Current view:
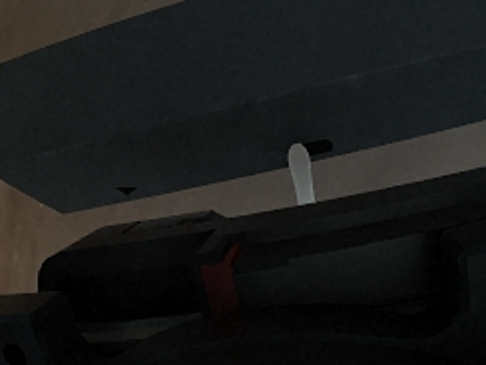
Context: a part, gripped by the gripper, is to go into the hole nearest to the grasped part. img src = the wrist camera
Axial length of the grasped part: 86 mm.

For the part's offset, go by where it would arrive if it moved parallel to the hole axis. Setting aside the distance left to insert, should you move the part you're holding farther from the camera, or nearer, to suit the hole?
Farther

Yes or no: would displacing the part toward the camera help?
No

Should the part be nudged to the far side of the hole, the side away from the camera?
Yes

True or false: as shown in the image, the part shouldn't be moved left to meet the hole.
True

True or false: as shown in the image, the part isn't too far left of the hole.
False
